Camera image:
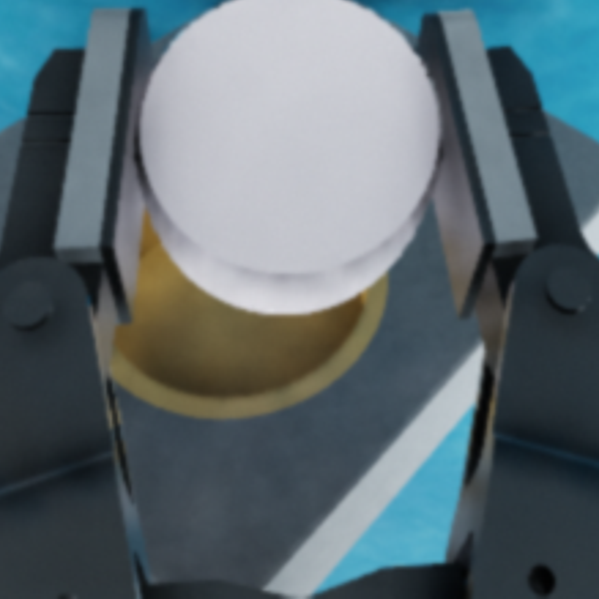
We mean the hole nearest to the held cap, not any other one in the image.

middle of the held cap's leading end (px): (287, 171)
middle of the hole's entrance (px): (236, 274)
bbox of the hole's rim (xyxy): [99, 174, 368, 398]
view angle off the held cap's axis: 18°
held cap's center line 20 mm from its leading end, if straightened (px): (289, 71)
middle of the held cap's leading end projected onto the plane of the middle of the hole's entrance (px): (285, 328)

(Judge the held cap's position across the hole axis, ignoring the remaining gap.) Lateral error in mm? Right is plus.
8.5 mm

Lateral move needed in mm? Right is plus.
-8.5 mm

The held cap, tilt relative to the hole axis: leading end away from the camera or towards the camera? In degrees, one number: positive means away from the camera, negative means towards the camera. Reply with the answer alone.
25

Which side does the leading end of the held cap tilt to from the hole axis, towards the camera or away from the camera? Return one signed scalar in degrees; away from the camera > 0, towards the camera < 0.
25

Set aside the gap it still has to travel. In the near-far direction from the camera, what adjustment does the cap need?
Move it farther from the camera.

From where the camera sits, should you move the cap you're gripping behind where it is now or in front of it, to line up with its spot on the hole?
Behind
